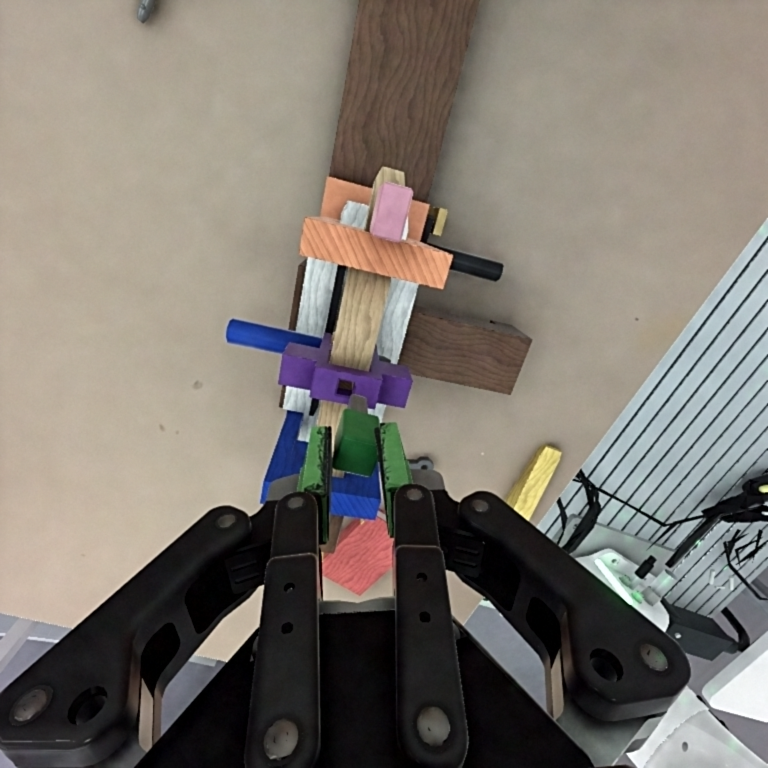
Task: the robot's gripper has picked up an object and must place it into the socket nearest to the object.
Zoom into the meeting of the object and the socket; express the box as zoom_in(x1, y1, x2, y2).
zoom_in(290, 340, 390, 440)
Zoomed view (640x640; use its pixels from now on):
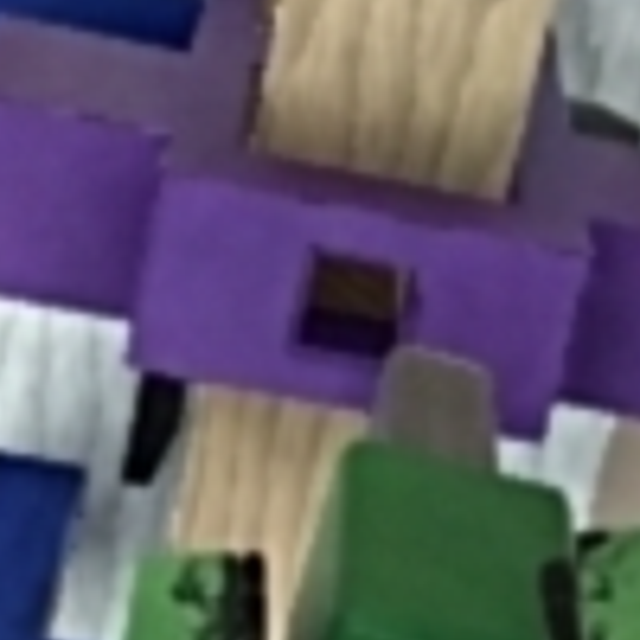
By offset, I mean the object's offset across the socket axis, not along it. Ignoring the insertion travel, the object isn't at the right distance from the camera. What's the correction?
Move it farther from the camera.
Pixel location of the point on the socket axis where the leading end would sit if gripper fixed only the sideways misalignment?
(351, 400)
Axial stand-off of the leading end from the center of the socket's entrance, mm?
16.9 mm
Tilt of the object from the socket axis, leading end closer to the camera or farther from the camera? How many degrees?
0°
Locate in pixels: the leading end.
(427, 380)
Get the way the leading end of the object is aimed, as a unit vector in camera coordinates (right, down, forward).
[-0.07, -0.38, 0.92]
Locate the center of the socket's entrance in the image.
(356, 312)
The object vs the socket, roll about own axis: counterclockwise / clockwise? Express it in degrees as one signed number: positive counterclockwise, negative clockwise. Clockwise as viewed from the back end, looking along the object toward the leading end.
-4
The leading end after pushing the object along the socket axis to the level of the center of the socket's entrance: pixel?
(427, 294)
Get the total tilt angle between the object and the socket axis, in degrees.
0°
